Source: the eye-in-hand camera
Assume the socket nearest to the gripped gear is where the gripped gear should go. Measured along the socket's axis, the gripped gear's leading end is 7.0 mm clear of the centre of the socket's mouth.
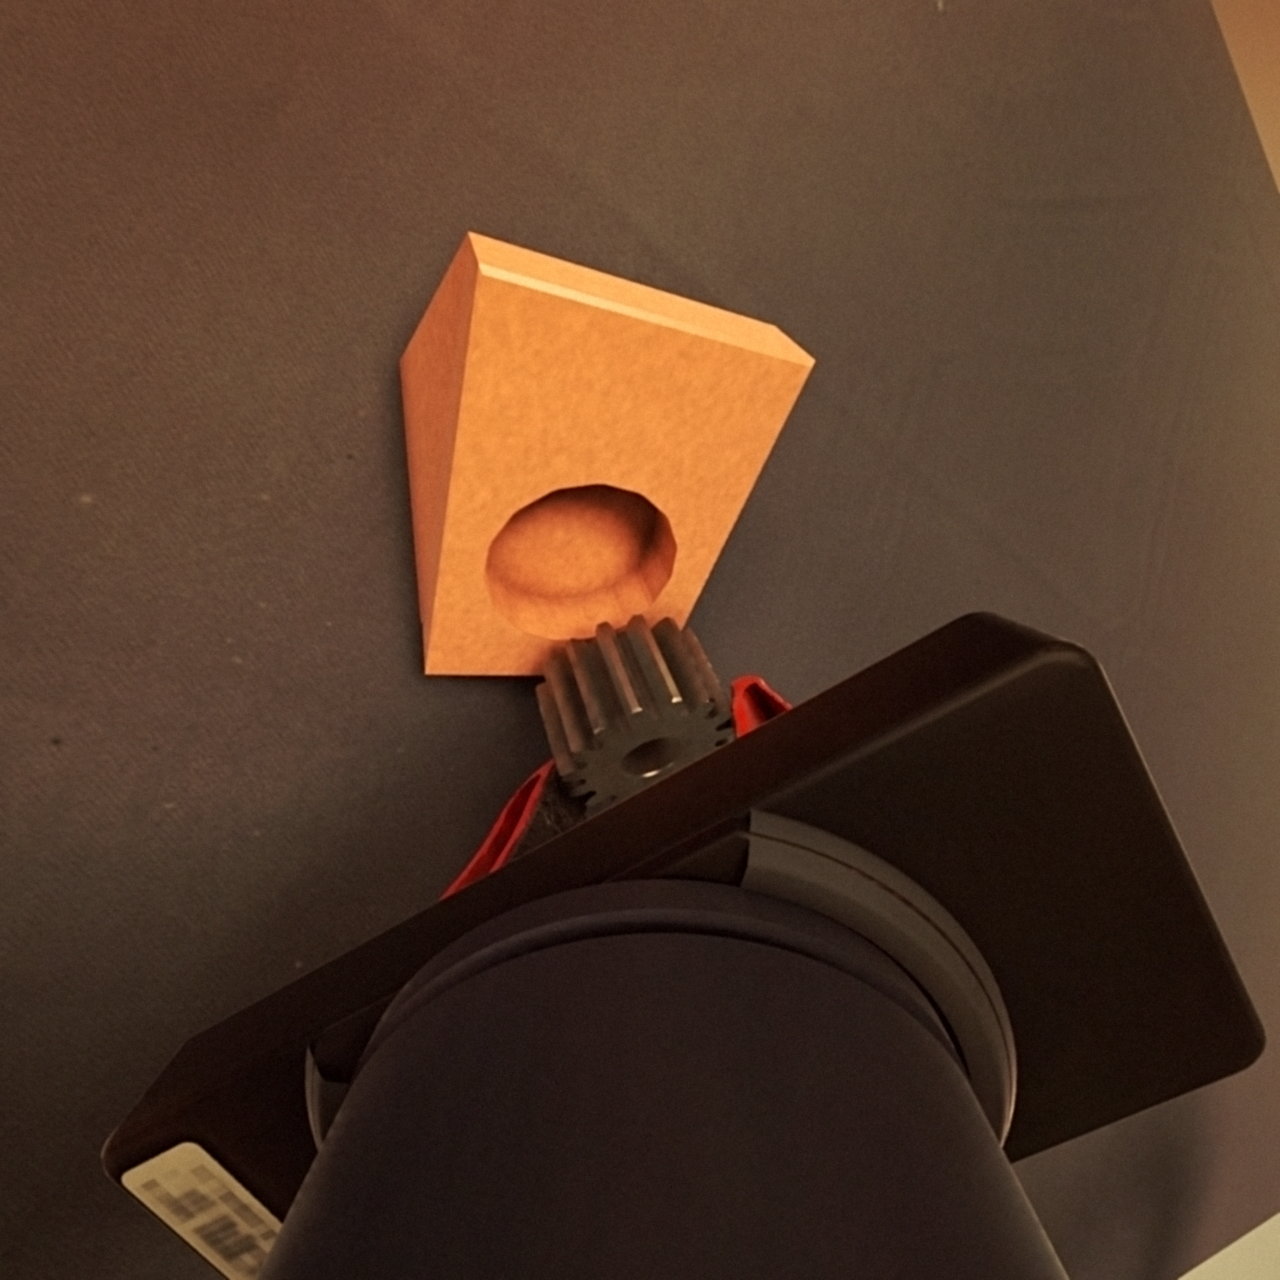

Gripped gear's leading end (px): [619, 673]
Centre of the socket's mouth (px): [583, 570]
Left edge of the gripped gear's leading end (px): [539, 703]
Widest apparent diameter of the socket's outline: 196 px
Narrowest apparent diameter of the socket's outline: 150 px
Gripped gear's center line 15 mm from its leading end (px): [638, 721]
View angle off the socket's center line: 41°
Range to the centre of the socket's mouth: 13.4 cm
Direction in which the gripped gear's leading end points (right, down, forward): [-0.32, -0.72, 0.62]
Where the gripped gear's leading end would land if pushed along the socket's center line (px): [612, 653]
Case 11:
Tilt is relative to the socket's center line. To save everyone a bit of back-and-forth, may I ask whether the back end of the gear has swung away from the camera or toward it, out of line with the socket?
Away
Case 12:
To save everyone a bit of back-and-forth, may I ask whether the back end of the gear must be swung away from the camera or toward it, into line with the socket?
Toward
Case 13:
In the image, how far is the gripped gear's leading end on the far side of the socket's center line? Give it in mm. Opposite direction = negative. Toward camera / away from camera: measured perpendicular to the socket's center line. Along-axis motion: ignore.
29.8
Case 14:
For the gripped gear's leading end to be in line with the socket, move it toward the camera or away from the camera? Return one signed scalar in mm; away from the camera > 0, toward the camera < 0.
-29.8
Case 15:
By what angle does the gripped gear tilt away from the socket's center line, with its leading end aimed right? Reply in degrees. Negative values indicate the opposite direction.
-2
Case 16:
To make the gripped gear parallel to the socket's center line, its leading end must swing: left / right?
Right
